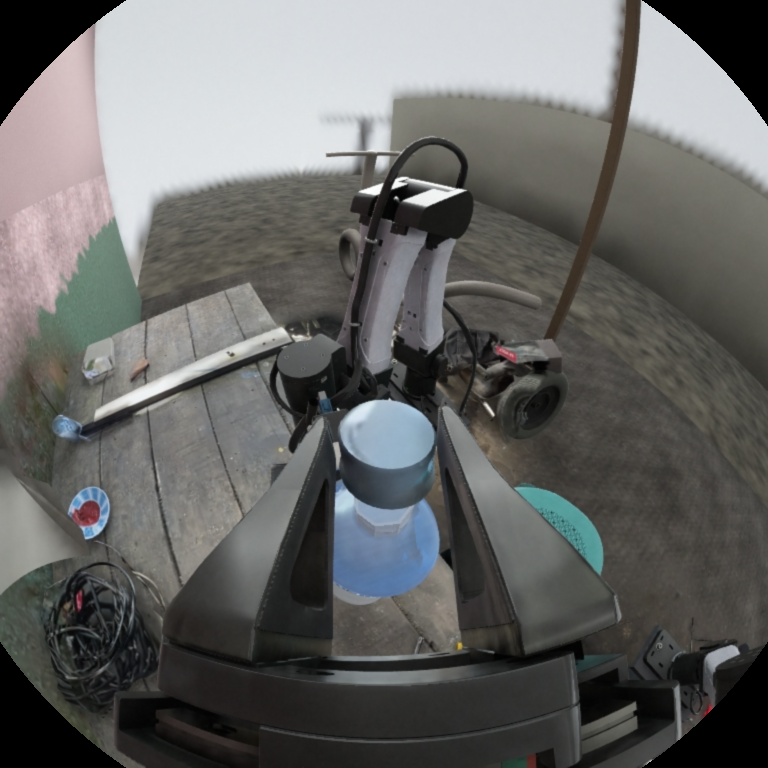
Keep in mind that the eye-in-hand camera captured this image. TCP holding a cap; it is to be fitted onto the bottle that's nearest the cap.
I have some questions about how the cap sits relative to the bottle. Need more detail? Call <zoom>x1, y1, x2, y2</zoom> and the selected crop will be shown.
<zoom>310, 380, 500, 570</zoom>
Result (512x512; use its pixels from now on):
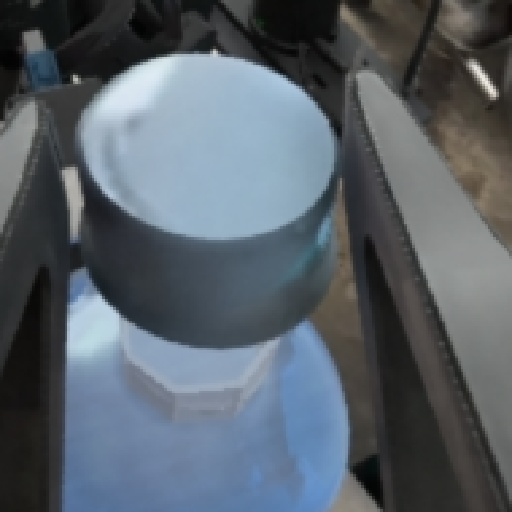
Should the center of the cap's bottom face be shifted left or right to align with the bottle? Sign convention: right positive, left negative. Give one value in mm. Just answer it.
0.3
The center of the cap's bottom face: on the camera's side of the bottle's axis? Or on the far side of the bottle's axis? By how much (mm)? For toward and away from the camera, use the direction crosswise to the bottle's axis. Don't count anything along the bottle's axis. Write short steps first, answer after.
Lower end at [208, 239], bottle at [200, 318]
Gap along the axis ≈ 35.5 mm
Pushed straight on, it lands at [194, 341]
Its miss has a component of 23.7 px towards the camera
Scale that way ≈ 5.35 px/mm
Offset = 23.7 / 5.35 = 4.4 mm
Final answer: camera's side, 4.4 mm
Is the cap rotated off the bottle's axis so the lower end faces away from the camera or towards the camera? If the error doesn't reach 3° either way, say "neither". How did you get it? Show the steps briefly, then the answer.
If it were straight, the cap would be seen about 30° from end-on
It's seen about 35° from end-on
Its rear end leans 35 - 30 = 5° away from the camera, so its lower end points towards the camera
Final answer: towards
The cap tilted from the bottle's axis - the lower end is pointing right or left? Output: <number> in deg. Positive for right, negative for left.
1
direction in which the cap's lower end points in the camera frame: [-0.05, 0.77, 0.64]
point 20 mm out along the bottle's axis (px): [207, 264]
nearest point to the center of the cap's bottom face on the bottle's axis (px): [214, 211]
